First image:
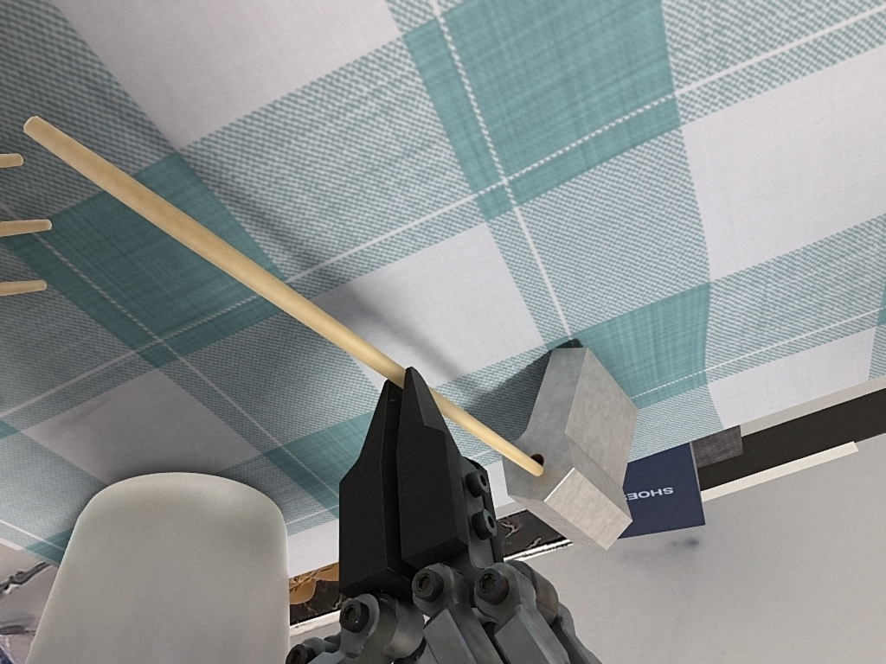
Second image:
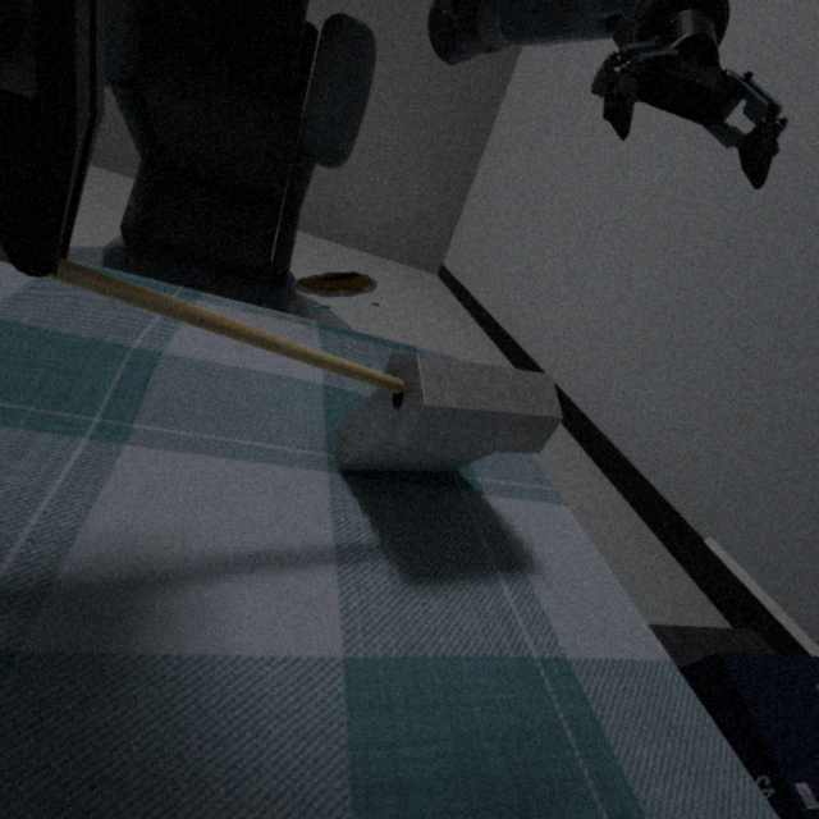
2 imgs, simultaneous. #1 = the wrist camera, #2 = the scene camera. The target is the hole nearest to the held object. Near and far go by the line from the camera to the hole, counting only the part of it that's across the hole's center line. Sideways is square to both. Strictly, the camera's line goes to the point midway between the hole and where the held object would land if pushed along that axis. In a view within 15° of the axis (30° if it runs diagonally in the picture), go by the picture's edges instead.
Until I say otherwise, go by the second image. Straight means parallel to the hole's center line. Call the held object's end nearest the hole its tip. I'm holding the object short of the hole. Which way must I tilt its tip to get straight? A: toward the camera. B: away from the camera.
A

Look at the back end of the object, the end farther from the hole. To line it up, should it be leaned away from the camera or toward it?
Away

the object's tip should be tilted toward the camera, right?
yes

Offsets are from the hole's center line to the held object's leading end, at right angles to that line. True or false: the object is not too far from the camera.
True

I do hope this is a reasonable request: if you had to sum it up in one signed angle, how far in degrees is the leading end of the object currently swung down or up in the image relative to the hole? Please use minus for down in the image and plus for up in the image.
-11°

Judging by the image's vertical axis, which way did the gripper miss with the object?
Up

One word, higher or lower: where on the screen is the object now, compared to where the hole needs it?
higher
